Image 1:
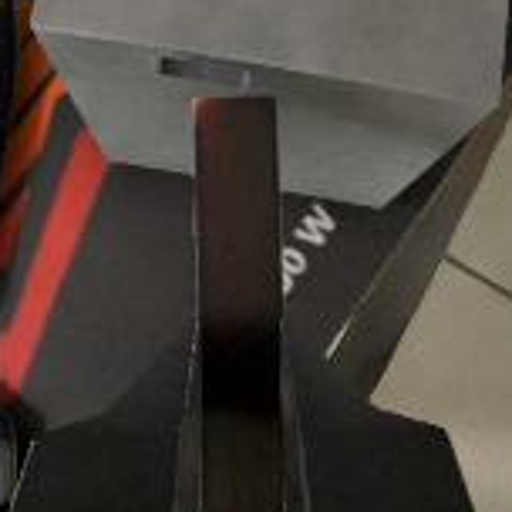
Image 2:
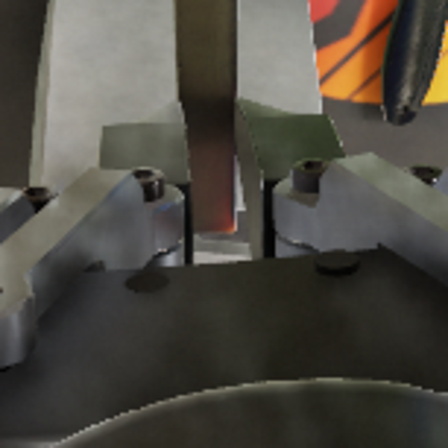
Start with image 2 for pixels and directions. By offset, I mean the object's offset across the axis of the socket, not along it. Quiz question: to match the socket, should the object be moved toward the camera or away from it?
Away from it
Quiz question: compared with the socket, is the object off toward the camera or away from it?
Toward it
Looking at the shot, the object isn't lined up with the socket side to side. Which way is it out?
Left
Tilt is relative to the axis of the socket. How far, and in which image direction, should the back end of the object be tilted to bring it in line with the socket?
11° to the right
